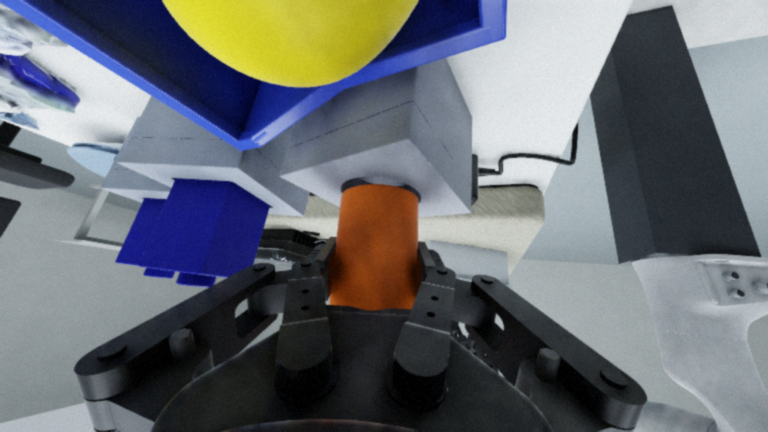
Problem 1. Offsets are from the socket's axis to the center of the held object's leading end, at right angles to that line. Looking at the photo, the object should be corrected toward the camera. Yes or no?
No
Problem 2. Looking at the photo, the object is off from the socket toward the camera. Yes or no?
Yes
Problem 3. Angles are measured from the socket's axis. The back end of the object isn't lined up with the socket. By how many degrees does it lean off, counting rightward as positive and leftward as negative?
+4.2°
